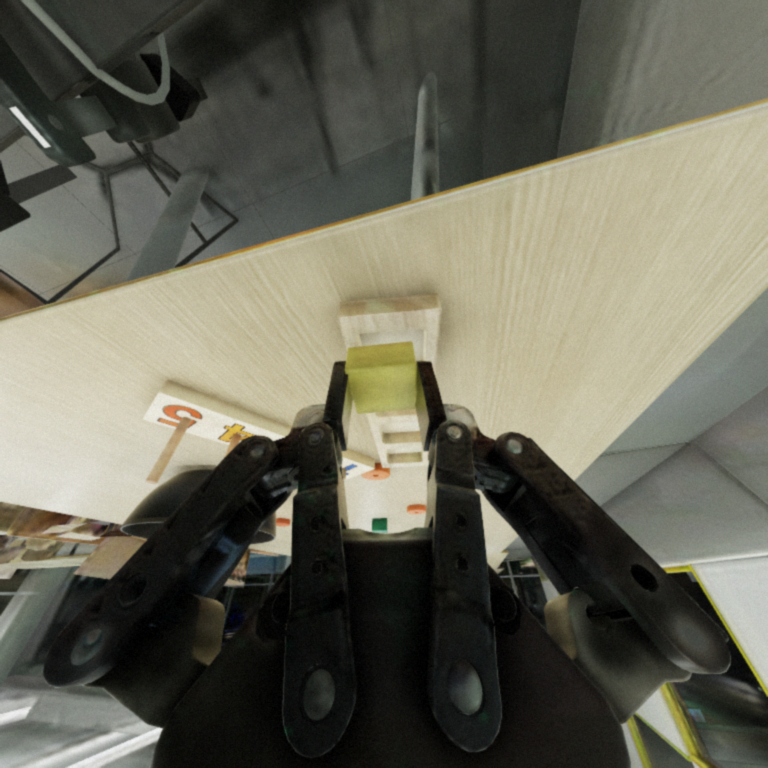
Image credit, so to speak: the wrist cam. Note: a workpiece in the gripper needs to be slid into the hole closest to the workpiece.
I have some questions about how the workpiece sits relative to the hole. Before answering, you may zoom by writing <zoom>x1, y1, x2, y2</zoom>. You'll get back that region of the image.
<zoom>300, 230, 500, 430</zoom>
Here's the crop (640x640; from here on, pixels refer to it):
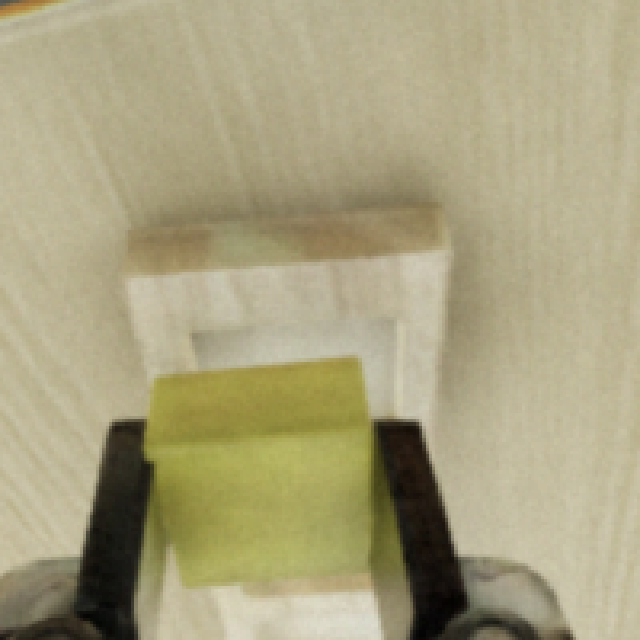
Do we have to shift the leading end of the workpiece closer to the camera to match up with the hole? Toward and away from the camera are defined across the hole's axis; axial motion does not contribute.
no
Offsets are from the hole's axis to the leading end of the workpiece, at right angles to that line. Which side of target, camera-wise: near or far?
Near.
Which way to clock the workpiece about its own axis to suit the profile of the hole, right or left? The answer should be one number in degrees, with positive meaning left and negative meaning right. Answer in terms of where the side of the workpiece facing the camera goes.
-1
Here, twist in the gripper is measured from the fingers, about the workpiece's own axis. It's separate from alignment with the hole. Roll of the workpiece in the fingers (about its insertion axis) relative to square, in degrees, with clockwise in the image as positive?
-7°
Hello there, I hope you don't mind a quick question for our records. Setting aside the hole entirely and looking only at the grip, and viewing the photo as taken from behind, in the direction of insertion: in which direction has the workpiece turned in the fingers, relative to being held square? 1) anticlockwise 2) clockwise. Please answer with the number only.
1
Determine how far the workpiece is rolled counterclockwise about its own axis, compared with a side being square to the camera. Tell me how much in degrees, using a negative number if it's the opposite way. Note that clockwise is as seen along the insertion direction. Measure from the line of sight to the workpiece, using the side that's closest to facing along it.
6
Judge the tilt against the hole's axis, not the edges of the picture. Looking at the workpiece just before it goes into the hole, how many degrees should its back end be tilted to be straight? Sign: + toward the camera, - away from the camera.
-7°
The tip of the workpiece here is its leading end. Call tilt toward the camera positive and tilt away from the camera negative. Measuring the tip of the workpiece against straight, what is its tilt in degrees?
-7°
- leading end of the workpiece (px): (266, 440)
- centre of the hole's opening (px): (298, 402)
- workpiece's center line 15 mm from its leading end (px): (268, 507)
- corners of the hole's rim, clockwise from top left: (175, 333), (407, 313), (400, 460), (209, 474)
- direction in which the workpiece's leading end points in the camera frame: [-0.02, -0.71, 0.71]
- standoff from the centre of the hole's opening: 21.8 mm
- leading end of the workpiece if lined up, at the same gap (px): (302, 492)
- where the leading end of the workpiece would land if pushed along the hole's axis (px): (265, 348)
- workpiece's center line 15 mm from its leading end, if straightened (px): (268, 514)
